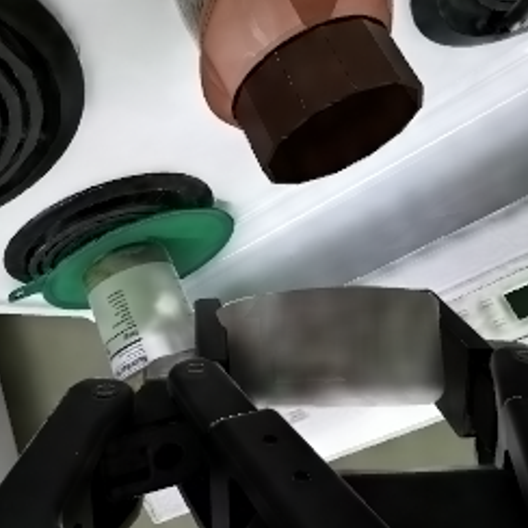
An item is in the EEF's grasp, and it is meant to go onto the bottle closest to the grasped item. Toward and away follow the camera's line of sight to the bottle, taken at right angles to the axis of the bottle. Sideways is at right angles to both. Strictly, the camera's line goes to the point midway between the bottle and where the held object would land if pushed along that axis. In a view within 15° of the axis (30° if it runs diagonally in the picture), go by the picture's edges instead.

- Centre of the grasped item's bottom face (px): (322, 307)
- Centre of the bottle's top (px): (342, 138)
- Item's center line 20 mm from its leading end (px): (330, 389)
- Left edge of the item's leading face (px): (220, 316)
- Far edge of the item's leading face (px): (335, 321)
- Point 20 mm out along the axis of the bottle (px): (376, 199)
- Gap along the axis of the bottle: 40.8 mm
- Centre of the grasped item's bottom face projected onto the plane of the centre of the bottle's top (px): (259, 175)
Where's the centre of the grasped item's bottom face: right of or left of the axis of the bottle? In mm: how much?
Left, 24.7 mm
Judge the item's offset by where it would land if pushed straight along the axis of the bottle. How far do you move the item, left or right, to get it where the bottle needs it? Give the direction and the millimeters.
24.7 mm right
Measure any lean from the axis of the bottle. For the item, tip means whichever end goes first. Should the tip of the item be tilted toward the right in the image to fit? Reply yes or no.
no
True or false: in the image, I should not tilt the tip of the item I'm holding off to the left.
False
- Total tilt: 19°
